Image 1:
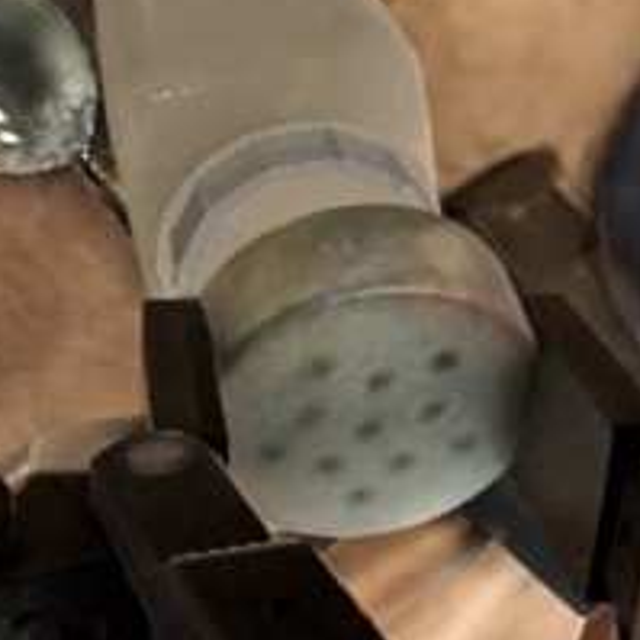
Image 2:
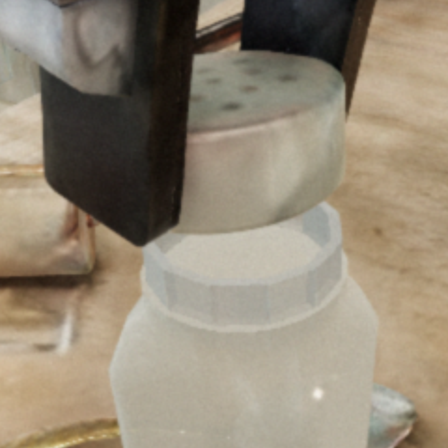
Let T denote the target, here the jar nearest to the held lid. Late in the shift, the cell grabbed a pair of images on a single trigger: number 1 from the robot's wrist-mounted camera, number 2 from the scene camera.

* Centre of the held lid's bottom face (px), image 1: (348, 335)
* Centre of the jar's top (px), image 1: (314, 282)
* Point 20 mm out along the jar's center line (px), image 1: (345, 375)
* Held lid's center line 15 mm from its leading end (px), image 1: (370, 420)
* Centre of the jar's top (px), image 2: (242, 227)
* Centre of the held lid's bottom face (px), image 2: (225, 178)
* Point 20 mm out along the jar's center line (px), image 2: (237, 120)
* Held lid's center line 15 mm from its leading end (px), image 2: (215, 89)
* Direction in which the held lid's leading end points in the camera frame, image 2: [0.07, 0.82, 0.56]
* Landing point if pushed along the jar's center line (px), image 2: (228, 231)
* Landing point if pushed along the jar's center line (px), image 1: (332, 289)
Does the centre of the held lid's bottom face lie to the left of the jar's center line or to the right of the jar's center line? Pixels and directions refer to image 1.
Right
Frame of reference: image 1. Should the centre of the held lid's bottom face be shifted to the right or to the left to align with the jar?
Left
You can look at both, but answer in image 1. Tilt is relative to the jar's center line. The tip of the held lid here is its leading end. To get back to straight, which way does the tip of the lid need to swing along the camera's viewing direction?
Away from the camera
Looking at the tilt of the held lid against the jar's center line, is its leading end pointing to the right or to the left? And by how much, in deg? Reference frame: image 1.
Right, 3°
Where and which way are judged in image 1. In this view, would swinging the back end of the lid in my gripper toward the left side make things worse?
Yes
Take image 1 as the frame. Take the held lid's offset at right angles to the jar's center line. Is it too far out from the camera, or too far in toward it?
Too far out from the camera, 1.9 mm.
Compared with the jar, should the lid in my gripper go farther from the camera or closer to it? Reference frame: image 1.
It should go closer to the camera.
